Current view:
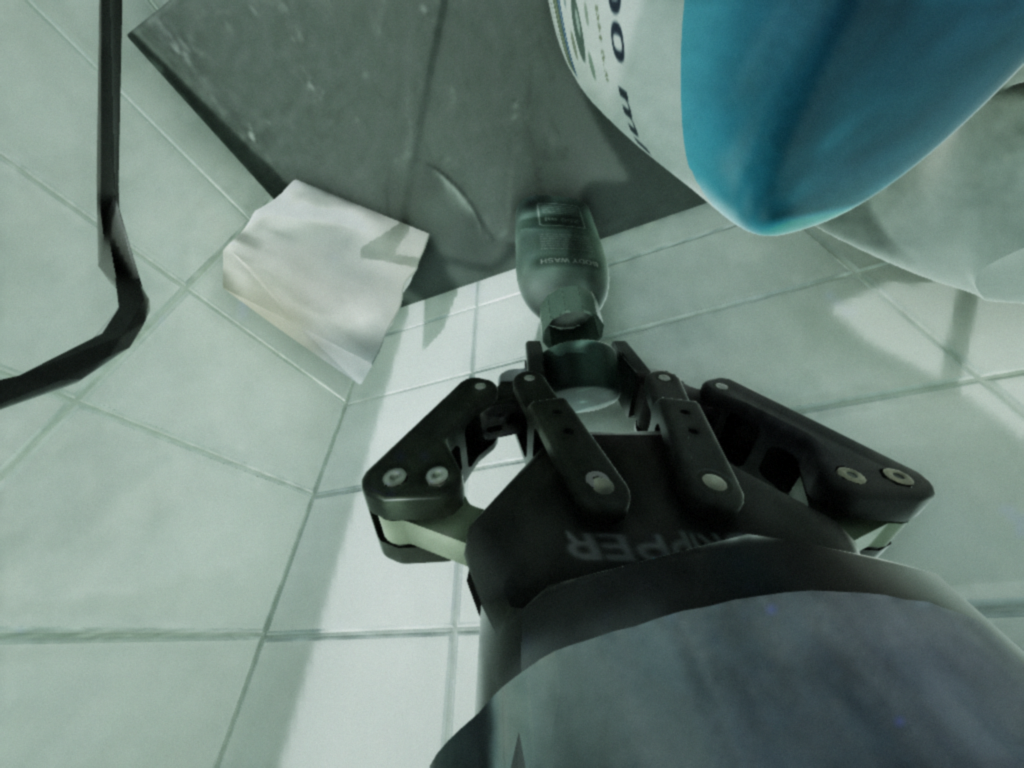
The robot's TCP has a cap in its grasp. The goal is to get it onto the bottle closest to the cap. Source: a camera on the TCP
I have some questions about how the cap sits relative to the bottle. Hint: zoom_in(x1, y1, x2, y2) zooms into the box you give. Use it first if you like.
zoom_in(520, 240, 680, 400)
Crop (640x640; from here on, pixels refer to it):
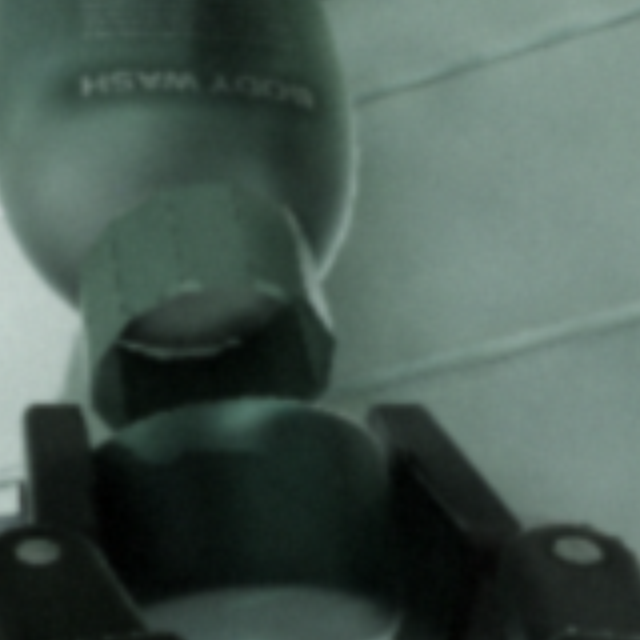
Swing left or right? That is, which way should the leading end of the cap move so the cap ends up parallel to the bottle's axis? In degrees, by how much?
left, 4°
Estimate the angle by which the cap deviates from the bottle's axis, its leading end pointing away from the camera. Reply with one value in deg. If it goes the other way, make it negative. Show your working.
Leading end at (225, 469)
20 mm back along its center line: (240, 616)
If it were straight, that would be at (250, 597)
The difference has a component of 20.4 px farther from the camera
At about 4.99 px/mm, that's 20.4 / 4.99 = 4.1 mm
Its back end leans asin(4.1 / 20) = 12° that way, so its leading end points closer to the camera
Final answer: -12
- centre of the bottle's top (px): (209, 374)
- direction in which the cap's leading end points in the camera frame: [0.00, -0.90, 0.43]
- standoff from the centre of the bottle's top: 18.6 mm
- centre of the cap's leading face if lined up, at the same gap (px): (229, 477)
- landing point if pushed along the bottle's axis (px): (205, 365)
